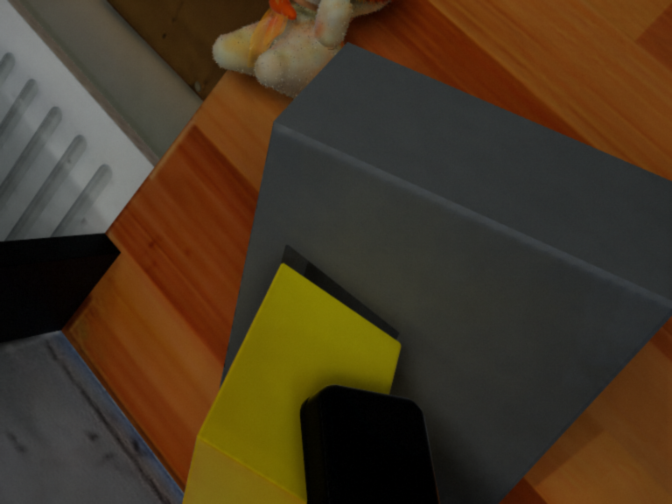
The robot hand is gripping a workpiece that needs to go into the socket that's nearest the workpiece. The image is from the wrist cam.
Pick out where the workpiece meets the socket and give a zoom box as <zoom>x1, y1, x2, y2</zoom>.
<zoom>180, 100, 580, 500</zoom>
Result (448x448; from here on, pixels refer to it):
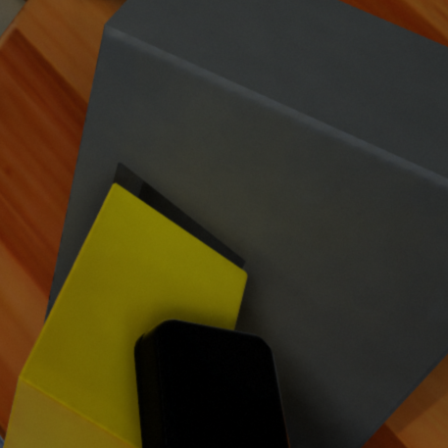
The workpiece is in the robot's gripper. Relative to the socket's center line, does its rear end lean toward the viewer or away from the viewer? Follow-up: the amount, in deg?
3° toward
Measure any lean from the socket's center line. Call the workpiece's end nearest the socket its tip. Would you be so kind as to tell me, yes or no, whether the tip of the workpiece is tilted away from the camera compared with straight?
Yes
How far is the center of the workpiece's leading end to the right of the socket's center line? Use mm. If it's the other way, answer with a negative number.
1.0
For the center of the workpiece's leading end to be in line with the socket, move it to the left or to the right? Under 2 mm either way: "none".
none
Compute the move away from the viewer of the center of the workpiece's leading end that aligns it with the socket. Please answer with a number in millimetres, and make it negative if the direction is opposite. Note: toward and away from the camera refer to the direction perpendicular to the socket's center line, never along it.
2.3
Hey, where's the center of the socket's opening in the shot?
(160, 278)
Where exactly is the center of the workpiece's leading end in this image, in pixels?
(156, 295)
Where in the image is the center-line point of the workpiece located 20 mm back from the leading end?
(124, 384)
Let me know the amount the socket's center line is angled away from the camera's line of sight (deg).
52
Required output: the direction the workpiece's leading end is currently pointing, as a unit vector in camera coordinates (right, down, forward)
[0.25, -0.62, 0.75]
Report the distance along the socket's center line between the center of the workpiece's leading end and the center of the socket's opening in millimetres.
5.8 mm
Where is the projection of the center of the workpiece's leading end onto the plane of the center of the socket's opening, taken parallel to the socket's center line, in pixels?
(168, 274)
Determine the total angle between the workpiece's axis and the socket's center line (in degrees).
8
